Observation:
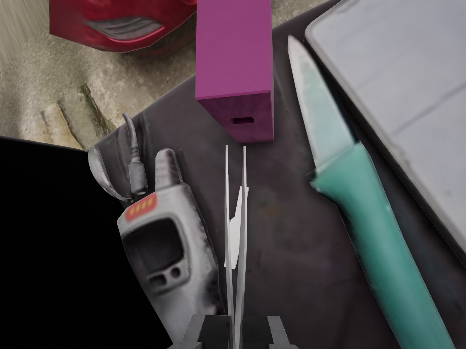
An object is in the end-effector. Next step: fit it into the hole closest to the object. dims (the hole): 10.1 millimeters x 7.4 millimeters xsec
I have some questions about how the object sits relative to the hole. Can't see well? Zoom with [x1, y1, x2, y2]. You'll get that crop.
[160, 100, 290, 230]
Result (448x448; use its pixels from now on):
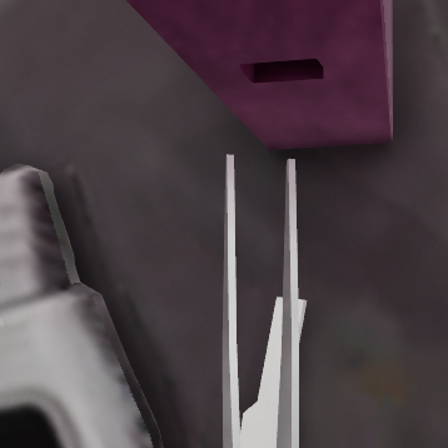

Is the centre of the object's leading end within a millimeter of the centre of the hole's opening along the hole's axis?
No
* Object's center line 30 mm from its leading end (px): [260, 397]
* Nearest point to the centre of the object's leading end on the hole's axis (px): [282, 154]
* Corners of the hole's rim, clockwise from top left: [237, 64], [319, 58], [326, 78], [251, 83]
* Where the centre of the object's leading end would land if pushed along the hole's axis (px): [261, 76]
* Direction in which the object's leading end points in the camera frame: [0.00, -0.99, 0.16]
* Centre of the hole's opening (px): [283, 71]
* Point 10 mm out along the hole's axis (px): [283, 150]
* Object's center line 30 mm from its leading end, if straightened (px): [259, 394]
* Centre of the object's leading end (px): [260, 157]

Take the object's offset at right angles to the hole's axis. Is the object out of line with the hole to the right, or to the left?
left

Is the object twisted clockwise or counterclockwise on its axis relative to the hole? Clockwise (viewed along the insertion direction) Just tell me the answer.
Clockwise

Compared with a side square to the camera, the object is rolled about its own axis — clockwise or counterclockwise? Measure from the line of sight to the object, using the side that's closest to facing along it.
Clockwise

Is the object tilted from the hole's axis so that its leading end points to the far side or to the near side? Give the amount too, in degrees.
Far side, 6.0°

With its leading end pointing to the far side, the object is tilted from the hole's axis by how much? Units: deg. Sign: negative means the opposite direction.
+6.0

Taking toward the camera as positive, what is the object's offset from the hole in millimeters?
-2 mm

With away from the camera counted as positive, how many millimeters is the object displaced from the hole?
2 mm
